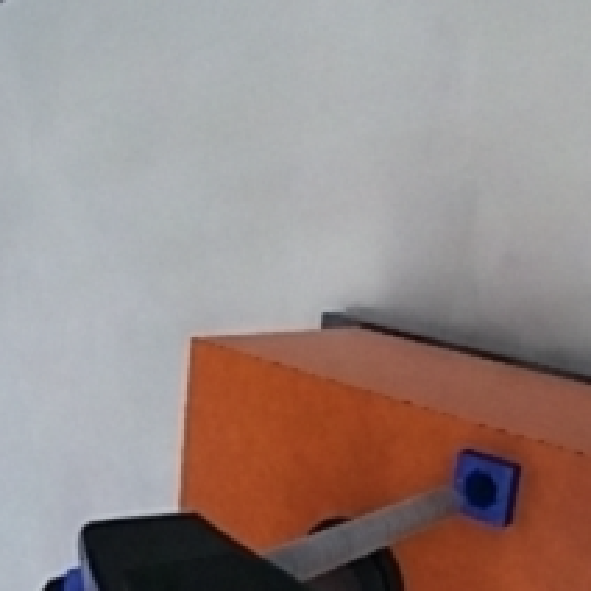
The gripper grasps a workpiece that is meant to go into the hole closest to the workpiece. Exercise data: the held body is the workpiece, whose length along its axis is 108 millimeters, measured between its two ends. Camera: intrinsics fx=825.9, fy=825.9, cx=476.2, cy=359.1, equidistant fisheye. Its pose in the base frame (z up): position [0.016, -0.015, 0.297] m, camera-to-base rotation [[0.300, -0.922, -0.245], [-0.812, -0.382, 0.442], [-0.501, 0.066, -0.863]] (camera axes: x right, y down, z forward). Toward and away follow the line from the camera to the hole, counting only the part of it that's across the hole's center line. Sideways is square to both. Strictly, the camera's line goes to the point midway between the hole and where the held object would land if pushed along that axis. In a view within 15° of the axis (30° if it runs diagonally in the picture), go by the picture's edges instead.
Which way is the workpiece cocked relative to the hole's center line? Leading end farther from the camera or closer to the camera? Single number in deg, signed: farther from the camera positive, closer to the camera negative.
1
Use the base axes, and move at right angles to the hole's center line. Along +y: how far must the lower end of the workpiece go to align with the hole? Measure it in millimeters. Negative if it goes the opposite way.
-1.5
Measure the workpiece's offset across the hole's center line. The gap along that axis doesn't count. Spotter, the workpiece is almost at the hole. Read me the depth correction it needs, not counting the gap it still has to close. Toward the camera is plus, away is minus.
+1.9 mm
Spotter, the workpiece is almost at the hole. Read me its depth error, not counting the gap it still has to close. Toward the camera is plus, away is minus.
-1.9 mm
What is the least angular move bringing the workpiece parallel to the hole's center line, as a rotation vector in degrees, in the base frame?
[-1, 0, 0]
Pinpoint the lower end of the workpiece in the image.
[453, 499]
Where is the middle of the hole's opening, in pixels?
[480, 489]
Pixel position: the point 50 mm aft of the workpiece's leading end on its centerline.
[329, 548]
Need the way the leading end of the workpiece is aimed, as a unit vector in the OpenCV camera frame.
[0.49, -0.07, 0.87]
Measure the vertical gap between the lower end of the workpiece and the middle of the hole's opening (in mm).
10.5 mm
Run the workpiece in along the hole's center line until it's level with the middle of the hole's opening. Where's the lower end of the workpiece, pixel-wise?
[474, 491]
